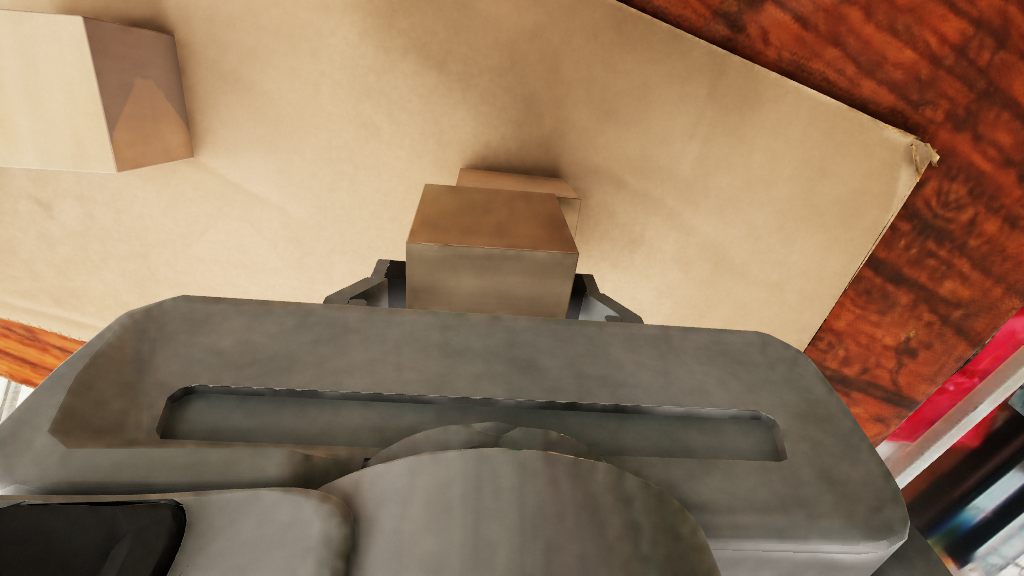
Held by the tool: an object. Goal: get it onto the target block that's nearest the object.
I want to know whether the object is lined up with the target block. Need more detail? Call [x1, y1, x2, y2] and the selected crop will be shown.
[310, 70, 640, 400]
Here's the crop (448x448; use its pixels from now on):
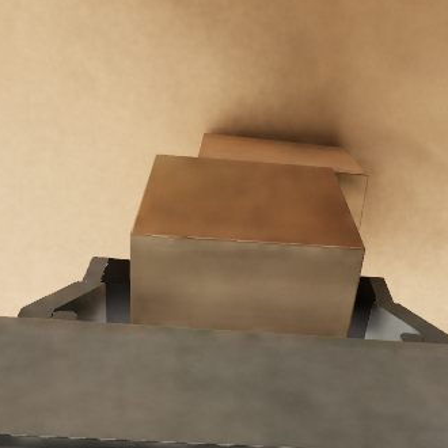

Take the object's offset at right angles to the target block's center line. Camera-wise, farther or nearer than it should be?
Nearer

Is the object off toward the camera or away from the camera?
toward the camera

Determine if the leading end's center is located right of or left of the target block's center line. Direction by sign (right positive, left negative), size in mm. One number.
-12.6

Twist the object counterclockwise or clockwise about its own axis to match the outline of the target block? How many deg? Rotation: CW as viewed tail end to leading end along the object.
Clockwise, 1°

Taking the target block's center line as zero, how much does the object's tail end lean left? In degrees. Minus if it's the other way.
1

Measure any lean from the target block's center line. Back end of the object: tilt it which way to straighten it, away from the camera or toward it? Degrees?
Toward the camera, 9°

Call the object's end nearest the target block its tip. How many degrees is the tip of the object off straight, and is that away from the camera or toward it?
9°, toward the camera

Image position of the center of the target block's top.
(274, 247)

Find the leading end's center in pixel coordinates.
(238, 241)

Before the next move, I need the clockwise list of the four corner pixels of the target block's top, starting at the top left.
(195, 156), (370, 174), (344, 327), (184, 315)

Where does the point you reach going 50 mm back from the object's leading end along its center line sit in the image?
(240, 319)

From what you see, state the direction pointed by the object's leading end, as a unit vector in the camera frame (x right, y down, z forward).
[-0.06, -0.51, 0.86]

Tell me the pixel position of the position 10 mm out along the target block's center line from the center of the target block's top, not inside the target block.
(276, 255)

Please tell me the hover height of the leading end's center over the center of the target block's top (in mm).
5.5 mm

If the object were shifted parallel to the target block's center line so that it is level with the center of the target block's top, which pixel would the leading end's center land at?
(237, 236)

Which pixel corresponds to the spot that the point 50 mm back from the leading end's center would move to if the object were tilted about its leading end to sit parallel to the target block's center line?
(240, 293)
